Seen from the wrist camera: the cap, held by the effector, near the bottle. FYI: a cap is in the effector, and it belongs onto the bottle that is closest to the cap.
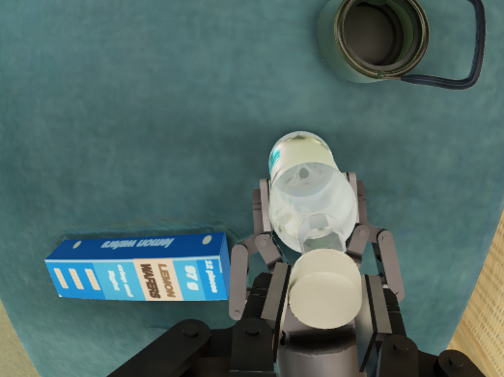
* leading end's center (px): (325, 276)
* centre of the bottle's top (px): (323, 247)

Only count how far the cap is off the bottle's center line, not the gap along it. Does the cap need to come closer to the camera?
No.

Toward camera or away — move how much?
5 mm away from the camera.
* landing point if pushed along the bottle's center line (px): (316, 241)
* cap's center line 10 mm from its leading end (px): (324, 290)
